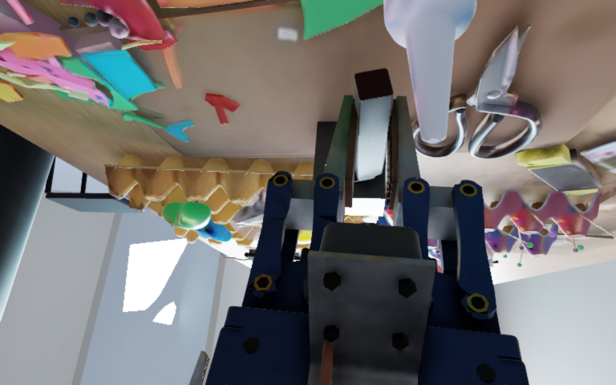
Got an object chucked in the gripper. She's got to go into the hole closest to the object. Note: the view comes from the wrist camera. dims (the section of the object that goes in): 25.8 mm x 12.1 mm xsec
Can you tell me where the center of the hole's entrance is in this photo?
(342, 174)

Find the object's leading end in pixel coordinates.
(363, 173)

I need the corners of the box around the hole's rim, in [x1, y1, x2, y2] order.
[323, 164, 362, 184]

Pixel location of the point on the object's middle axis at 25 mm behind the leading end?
(363, 162)

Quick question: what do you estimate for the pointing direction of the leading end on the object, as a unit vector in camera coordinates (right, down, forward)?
[0.13, 0.23, 0.96]

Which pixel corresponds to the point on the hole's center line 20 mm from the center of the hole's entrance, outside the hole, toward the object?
(341, 163)

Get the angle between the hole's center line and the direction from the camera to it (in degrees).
23

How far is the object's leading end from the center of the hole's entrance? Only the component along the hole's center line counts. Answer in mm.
3.0 mm

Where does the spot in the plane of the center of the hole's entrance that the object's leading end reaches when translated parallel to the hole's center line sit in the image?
(363, 174)

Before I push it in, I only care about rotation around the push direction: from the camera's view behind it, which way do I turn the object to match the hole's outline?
Clockwise

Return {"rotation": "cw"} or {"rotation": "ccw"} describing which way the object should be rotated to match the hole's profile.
{"rotation": "cw"}

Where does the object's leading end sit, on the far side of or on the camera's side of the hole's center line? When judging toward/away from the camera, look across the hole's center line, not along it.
camera's side

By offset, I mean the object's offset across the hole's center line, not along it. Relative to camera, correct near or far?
Far

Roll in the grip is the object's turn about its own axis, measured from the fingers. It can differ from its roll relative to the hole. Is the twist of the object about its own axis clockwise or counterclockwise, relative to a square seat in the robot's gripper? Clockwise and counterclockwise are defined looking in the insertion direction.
counterclockwise

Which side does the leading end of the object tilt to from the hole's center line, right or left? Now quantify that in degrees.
1° left

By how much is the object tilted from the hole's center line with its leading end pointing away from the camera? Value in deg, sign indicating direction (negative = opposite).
+6

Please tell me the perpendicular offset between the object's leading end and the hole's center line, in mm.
15.4
